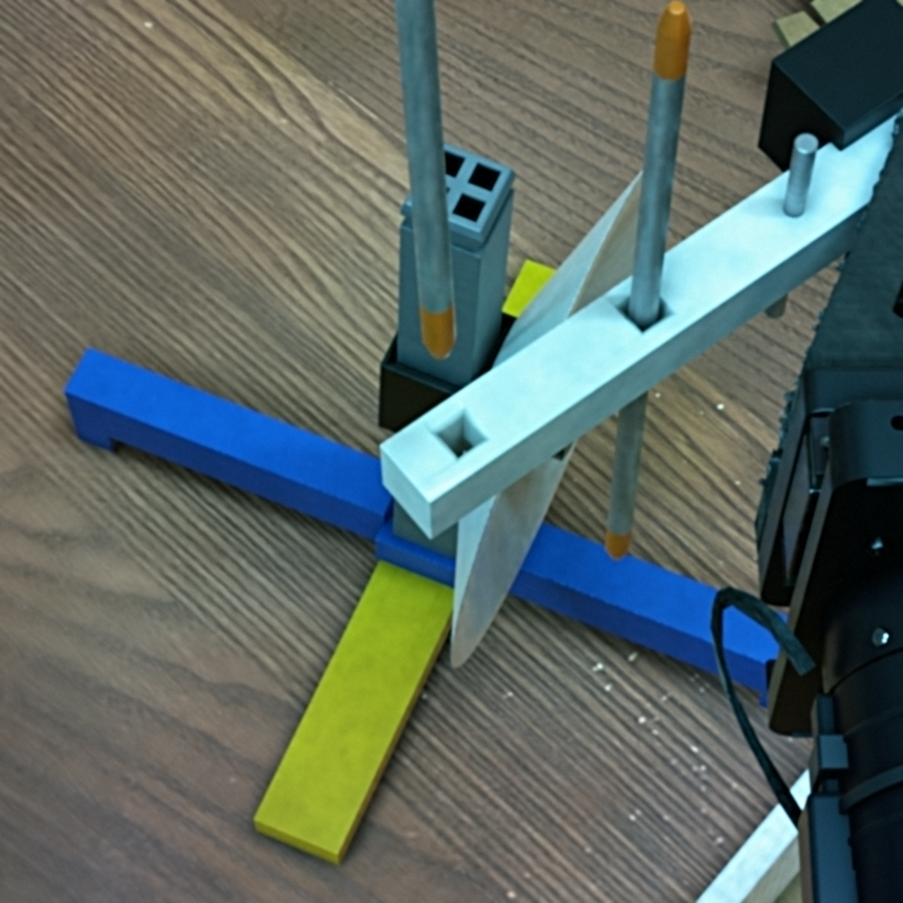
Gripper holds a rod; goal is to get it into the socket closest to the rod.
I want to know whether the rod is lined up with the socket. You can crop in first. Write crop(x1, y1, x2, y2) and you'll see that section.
crop(260, 220, 550, 510)
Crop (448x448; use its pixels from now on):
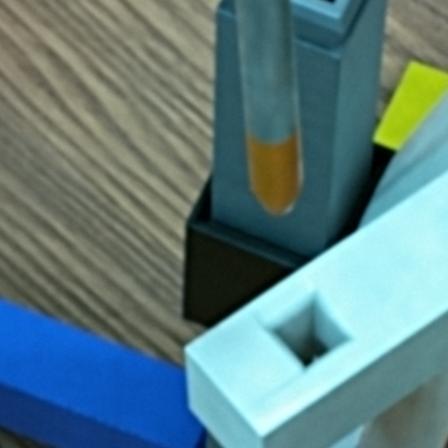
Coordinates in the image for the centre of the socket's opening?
(310, 331)
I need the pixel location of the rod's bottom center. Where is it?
(278, 206)
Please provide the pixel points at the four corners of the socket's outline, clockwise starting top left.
(269, 327), (315, 295), (350, 335), (304, 368)
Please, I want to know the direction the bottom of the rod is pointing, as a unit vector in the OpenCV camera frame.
[0.04, 0.56, 0.83]
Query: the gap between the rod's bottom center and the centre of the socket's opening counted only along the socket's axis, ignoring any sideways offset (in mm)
28.0
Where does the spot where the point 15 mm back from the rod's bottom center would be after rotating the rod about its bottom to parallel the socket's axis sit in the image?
(277, 132)
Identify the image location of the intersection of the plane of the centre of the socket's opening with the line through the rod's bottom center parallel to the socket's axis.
(280, 332)
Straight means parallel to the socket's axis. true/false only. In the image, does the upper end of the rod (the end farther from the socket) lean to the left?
true
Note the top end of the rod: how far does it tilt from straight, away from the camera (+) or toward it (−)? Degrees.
7°
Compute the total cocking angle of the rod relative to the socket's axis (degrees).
7
